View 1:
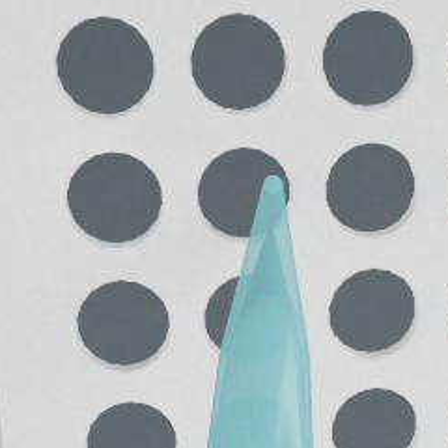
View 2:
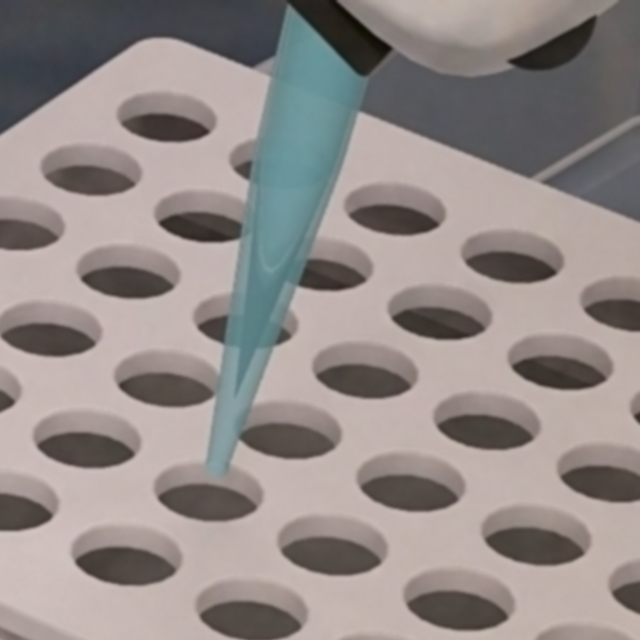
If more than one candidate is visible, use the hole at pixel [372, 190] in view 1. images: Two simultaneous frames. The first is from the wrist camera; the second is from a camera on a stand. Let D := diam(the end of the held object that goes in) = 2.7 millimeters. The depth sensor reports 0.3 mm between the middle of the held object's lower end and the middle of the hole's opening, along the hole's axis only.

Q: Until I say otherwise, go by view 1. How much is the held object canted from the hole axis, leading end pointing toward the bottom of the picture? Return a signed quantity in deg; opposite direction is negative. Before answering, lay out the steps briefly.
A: Leading end at [273, 184]
30 mm back along its center line: [264, 350]
If it were straight, that would be at [316, 267]
The difference has a component of 83.7 px toward the bottom of the picture
At about 14.44 px/mm, that's 83.7 / 14.44 = 5.8 mm
Its tail end leans asin(5.8 / 30) = 11° that way, so its leading end points toward the top of the picture
Final answer: -11
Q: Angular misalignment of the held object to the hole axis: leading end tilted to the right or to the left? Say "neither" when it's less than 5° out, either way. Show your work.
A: Leading end at [273, 184]
30 mm back along its center line: [264, 350]
If it were straight, that would be at [316, 267]
The difference has a component of 52.8 px to the left
At about 14.71 px/mm, that's 52.8 / 14.71 = 3.6 mm
Its tail end leans asin(3.6 / 30) = 7° that way, so its leading end points to the right
Final answer: Right
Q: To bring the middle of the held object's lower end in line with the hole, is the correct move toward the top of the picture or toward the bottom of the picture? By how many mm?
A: 0.8 mm down
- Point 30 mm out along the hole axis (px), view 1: [437, 273]
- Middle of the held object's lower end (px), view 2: [216, 469]
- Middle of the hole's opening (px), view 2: [288, 428]
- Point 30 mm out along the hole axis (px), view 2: [327, 70]
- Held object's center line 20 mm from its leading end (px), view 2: [267, 270]
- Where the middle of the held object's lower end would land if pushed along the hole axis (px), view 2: [215, 472]
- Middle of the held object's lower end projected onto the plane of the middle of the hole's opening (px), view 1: [272, 183]
